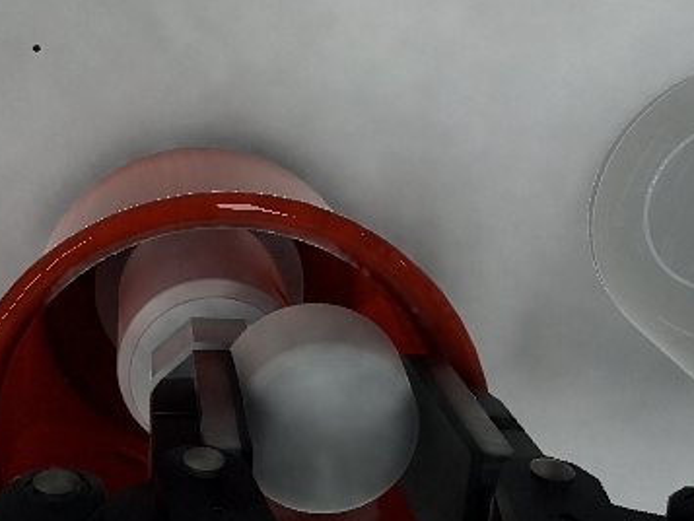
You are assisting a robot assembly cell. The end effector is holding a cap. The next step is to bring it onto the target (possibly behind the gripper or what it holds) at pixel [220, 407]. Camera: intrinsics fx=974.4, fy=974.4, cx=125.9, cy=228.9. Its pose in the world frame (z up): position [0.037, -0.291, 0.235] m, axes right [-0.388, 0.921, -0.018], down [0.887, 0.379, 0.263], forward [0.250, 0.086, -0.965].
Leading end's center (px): [310, 391]
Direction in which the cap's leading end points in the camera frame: [0.02, -0.28, 0.96]
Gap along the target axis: 6.7 mm
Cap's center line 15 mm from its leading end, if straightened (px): [326, 432]
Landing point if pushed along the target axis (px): [304, 375]
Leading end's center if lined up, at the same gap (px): [223, 424]
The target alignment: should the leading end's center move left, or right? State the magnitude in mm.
Left, 15.9 mm
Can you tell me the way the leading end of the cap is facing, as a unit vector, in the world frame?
[-0.01, -0.01, -1.00]
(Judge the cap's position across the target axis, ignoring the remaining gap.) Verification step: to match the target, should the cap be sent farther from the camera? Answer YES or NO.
YES
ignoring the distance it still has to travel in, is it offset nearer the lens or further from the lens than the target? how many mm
nearer the lens, 1.9 mm
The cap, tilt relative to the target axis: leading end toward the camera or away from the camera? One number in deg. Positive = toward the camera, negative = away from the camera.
+1
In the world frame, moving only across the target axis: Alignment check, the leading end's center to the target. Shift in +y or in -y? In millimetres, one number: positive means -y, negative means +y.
+11.2
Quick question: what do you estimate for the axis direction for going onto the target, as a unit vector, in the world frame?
[0.00, 0.00, -1.00]
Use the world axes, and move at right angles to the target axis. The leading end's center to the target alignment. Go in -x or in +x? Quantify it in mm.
+x, 11.5 mm
